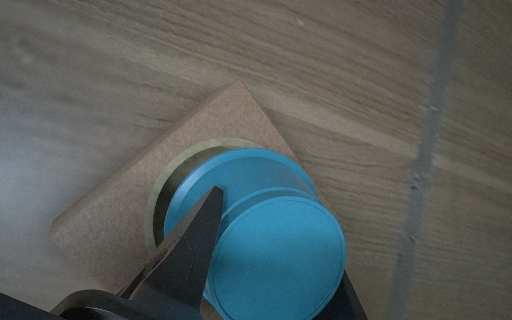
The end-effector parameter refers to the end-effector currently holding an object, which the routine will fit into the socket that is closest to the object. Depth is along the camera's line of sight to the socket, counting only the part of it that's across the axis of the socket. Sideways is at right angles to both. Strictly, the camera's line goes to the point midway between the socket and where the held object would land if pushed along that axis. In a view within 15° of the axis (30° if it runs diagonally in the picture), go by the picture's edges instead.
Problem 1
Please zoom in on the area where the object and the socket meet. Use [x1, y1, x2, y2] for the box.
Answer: [70, 30, 360, 320]
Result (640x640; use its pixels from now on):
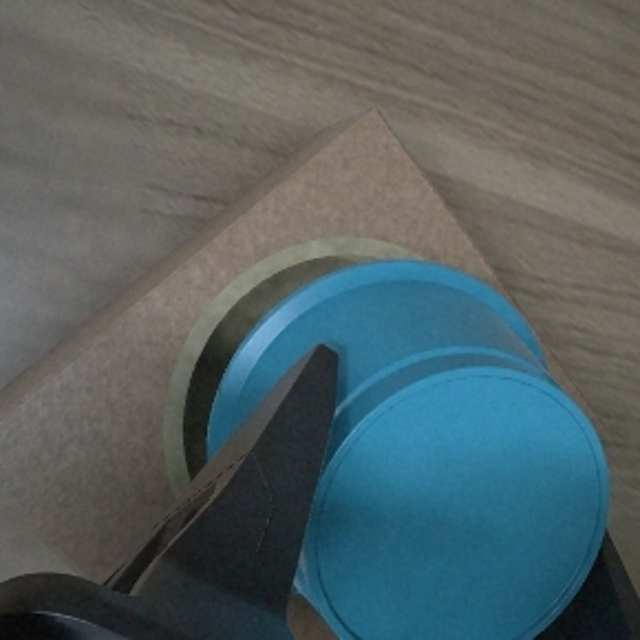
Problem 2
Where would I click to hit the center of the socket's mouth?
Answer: [349, 418]
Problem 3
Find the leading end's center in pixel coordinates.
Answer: [388, 434]
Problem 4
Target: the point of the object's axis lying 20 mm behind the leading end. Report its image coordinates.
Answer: [421, 471]
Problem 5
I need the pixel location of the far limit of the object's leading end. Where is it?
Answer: [523, 498]
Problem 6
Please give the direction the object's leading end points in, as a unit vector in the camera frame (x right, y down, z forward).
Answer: [-0.33, -0.19, 0.92]
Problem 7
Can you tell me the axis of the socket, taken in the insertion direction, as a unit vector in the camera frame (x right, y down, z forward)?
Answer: [-0.42, -0.03, 0.91]
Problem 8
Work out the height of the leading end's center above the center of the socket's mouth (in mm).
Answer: 26
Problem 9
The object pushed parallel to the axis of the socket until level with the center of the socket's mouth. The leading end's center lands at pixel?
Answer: [345, 414]
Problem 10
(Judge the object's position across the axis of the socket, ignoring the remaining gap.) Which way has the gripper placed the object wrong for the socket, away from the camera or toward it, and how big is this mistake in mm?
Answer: Toward the camera, 1 mm.
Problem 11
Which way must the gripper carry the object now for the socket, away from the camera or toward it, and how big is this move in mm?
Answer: Away from the camera, 1 mm.
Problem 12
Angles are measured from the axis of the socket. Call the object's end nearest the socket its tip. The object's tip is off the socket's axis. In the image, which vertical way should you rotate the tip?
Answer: Down
